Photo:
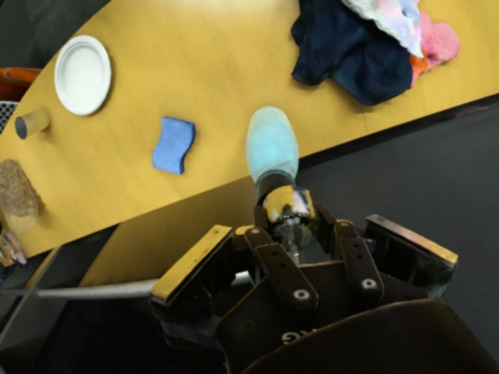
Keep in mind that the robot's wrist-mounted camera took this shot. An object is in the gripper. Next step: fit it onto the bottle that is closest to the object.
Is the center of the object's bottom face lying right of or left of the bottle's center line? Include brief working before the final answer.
Leading end at (288, 205), bottle at (277, 208)
Gap along the axis ≈ 10.0 mm
Pushed straight on, it lands at (287, 198)
Its miss has a component of 11.4 px right
Scale that way ≈ 1.26 px/mm
Offset = 11.4 / 1.26 = 9.0 mm
Final answer: Right
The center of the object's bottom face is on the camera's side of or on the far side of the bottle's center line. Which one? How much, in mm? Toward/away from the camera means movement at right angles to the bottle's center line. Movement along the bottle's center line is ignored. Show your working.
Leading end at (288, 205), bottle at (277, 208)
Gap along the axis ≈ 10.0 mm
Pushed straight on, it lands at (287, 198)
Its miss has a component of 8.2 px towards the camera
Scale that way ≈ 1.04 px/mm
Offset = 8.2 / 1.04 = 7.9 mm
Final answer: 7.9 mm to the camera's side
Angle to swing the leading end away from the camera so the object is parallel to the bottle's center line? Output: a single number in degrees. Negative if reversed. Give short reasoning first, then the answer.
If it were straight, the object would be seen about 35° from end-on
It's seen about 43° from end-on
Its back end leans 43 - 35 = 8° away from the camera, so its leading end points towards the camera
Final answer: 8
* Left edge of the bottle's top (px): (256, 210)
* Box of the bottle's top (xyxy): [256, 190, 297, 224]
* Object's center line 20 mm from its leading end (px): (292, 225)
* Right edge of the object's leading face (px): (314, 202)
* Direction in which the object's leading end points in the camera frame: [0.00, -0.60, 0.80]
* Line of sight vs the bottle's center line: 36°
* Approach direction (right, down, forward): [0.05, -0.50, 0.86]
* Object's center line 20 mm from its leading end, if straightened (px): (291, 222)
